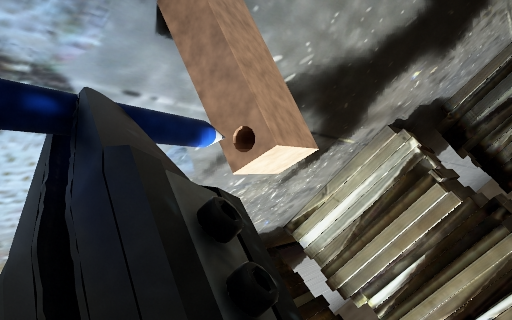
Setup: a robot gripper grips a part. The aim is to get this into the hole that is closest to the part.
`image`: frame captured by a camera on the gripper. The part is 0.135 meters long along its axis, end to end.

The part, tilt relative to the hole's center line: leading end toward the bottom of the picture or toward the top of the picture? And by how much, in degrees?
1° down
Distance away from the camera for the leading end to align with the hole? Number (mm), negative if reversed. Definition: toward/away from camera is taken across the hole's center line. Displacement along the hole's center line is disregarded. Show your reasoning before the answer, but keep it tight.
Leading end at [224, 137], hole at [243, 139]
Gap along the axis ≈ 10.6 mm
Pushed straight in, it lands at [243, 139]
Its miss has a component of 0.2 px further from the camera
Scale that way ≈ 2.6 px/mm
Offset = 0.2 / 2.6 = 0.1 mm
Answer: -0.1
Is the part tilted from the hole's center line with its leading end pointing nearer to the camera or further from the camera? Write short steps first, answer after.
If it were straight, the part would be seen about 35° from end-on
It's seen about 25° from end-on
Its tail end leans 35 - 25 = 10° nearer to the camera, so its leading end points further from the camera
Answer: Further
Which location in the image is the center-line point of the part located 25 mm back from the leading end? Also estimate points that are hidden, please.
[183, 131]
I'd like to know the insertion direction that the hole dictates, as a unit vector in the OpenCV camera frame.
[0.52, 0.02, 0.85]
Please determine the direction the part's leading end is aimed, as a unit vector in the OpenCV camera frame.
[0.36, 0.02, 0.93]
